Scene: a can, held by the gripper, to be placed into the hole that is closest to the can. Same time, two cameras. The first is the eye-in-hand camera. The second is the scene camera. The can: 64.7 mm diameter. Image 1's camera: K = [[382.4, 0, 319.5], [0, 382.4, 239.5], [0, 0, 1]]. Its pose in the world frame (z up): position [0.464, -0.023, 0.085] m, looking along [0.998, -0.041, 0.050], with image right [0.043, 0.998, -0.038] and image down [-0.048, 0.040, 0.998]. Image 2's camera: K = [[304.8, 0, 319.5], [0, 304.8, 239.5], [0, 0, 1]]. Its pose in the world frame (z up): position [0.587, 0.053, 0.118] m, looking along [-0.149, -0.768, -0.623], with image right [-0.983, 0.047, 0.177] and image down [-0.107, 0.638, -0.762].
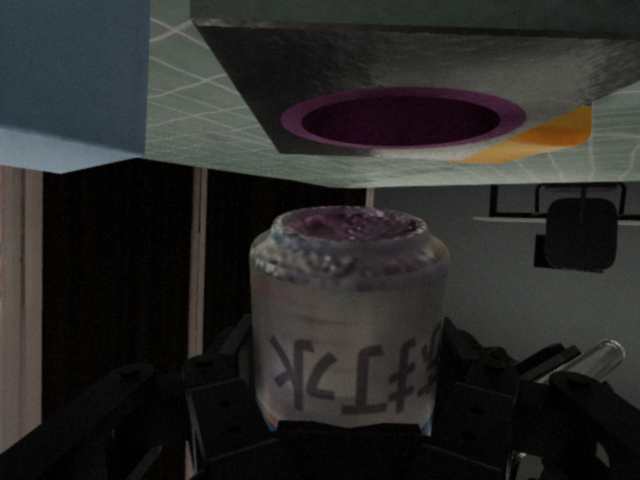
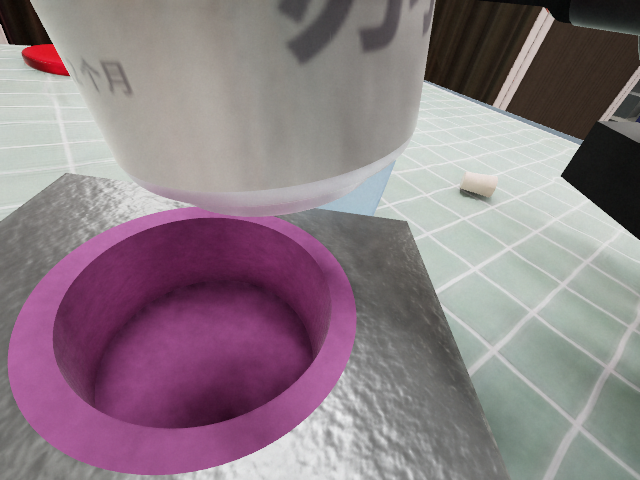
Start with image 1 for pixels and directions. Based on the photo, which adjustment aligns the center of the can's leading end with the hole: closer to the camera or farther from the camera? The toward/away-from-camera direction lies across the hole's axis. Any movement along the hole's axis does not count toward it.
Farther
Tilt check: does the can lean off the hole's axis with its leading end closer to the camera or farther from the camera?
Closer
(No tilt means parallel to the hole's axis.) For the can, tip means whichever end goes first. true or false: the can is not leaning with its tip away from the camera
true
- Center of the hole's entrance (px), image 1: (395, 127)
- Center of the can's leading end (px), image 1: (349, 220)
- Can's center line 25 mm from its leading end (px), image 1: (346, 291)
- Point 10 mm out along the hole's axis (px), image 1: (394, 155)
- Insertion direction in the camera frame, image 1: [0.04, -1.00, -0.05]
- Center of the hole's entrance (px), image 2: (210, 290)
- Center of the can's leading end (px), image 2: (276, 159)
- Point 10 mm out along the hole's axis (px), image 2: (208, 264)
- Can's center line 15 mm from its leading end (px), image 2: (266, 95)
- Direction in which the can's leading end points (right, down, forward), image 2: [0.06, 0.76, 0.65]
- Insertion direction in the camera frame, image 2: [-0.18, 0.76, 0.62]
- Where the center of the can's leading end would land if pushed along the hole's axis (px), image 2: (267, 257)
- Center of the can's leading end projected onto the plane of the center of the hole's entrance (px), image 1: (353, 115)
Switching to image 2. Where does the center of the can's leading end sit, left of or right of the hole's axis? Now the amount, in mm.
16.0 mm right
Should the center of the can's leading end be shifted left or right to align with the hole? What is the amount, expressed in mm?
16.0 mm left
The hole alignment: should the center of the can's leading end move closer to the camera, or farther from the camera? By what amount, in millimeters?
13.6 mm closer
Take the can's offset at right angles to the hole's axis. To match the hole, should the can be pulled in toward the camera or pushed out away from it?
Pulled in
